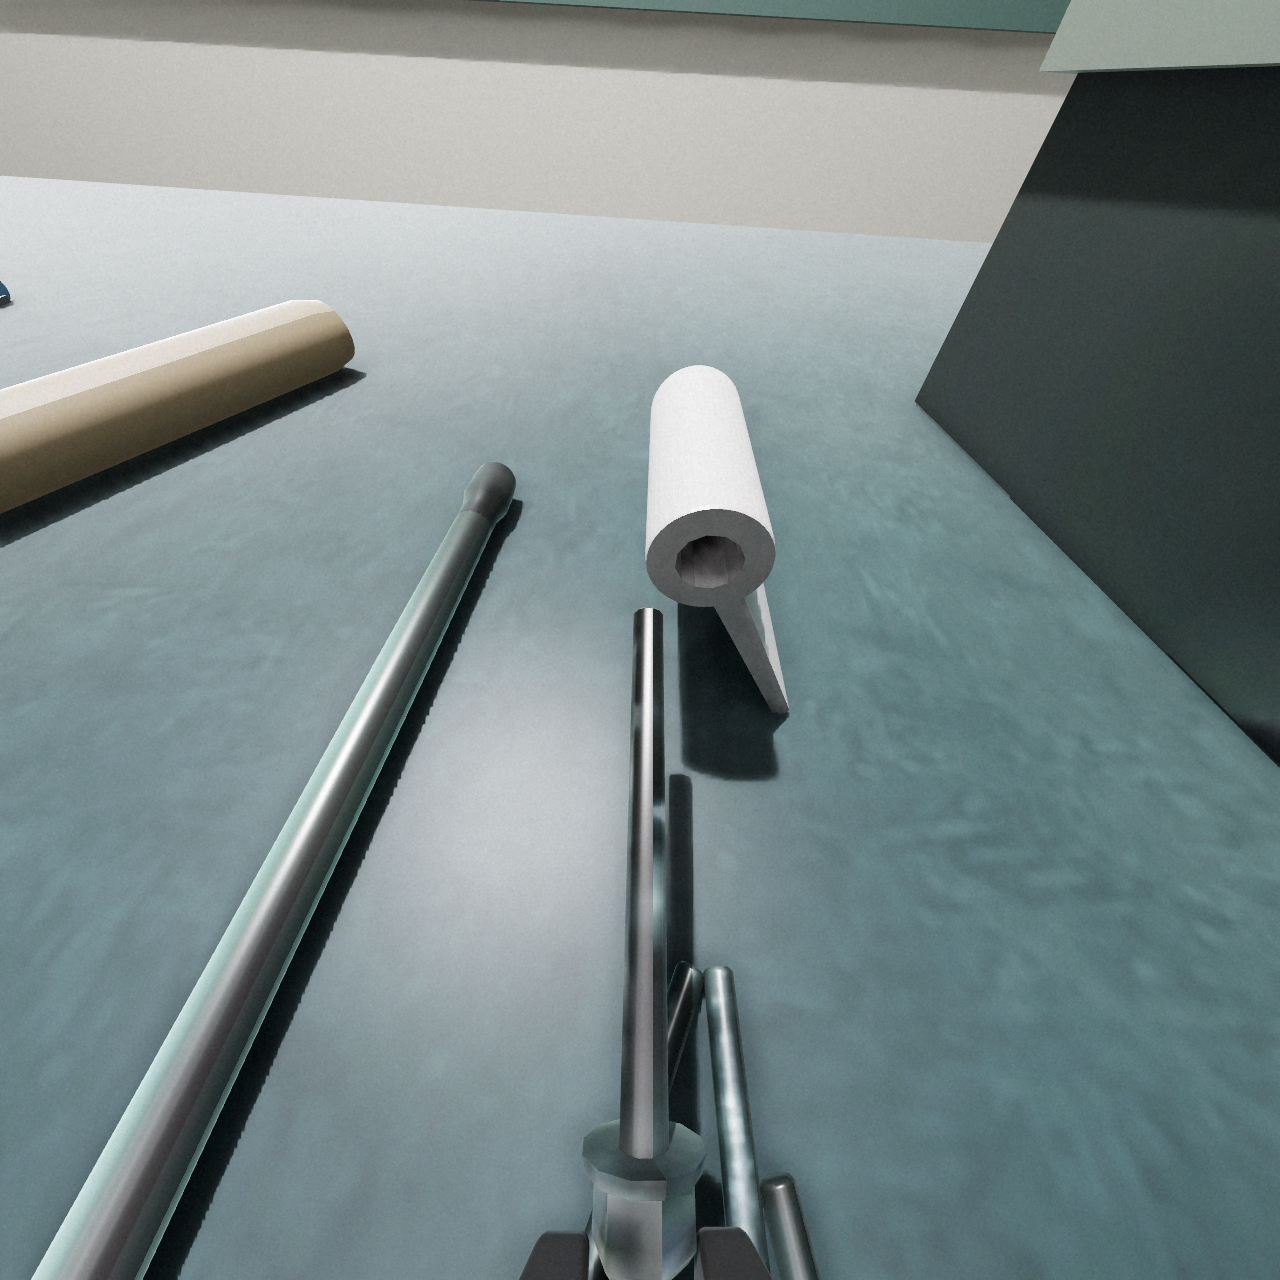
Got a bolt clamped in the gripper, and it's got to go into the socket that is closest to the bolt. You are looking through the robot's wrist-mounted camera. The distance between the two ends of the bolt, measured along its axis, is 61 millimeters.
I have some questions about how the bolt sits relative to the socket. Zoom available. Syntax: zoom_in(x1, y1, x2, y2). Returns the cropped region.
zoom_in(430, 530, 800, 900)
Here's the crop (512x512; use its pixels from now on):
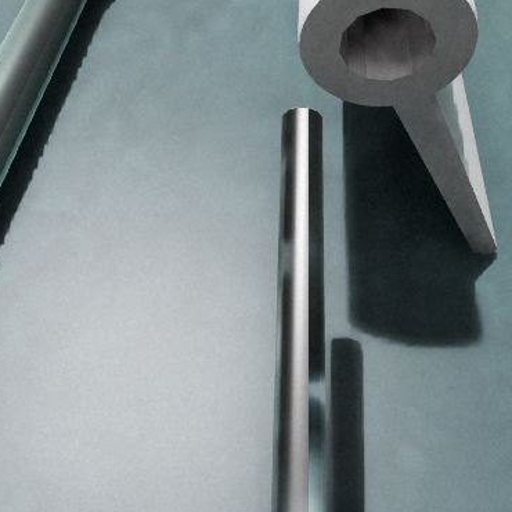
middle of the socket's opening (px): [387, 46]
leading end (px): [301, 114]
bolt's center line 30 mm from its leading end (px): [299, 425]
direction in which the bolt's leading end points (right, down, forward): [0.02, -0.87, 0.48]
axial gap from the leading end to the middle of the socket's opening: 4 mm
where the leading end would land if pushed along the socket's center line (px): [302, 87]
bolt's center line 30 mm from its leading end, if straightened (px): [293, 411]

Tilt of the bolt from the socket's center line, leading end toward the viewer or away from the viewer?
toward

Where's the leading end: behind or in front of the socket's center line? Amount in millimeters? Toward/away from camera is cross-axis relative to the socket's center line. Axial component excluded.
behind, 5 mm

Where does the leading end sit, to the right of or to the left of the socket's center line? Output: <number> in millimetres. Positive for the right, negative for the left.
-9

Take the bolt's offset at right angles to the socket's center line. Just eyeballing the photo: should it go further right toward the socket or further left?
It should go further right.
